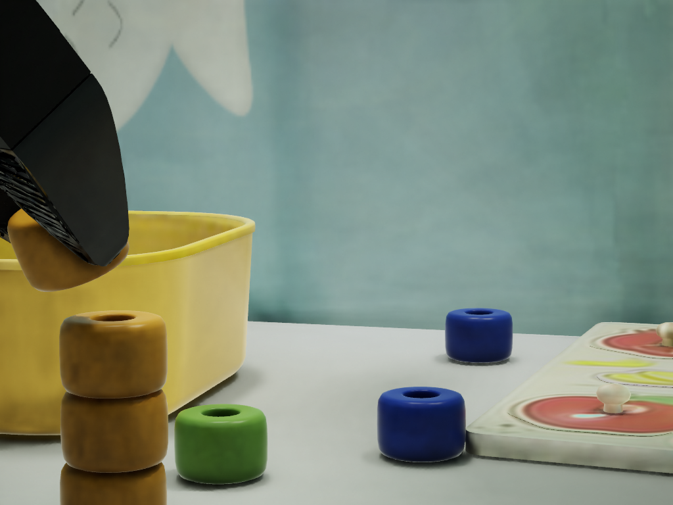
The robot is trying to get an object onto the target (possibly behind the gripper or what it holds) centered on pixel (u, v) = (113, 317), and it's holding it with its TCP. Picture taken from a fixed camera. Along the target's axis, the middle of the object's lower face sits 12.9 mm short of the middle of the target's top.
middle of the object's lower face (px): (82, 270)
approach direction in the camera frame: [0.01, 0.99, 0.12]
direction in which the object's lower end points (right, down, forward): [0.31, 0.89, 0.34]
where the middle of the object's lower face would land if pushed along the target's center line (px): (83, 319)

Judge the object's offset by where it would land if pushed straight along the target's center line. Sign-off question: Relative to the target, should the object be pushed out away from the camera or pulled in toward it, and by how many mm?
Out away from the camera, 3.1 mm

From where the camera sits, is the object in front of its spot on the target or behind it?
in front

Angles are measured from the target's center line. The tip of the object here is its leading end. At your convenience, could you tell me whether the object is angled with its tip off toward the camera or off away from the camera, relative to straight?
Away

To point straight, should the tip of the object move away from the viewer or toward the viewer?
toward

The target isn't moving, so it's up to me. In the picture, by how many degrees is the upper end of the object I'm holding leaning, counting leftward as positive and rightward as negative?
19.4°

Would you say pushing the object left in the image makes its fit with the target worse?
Yes

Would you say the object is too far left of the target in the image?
Yes
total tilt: 22.1 degrees
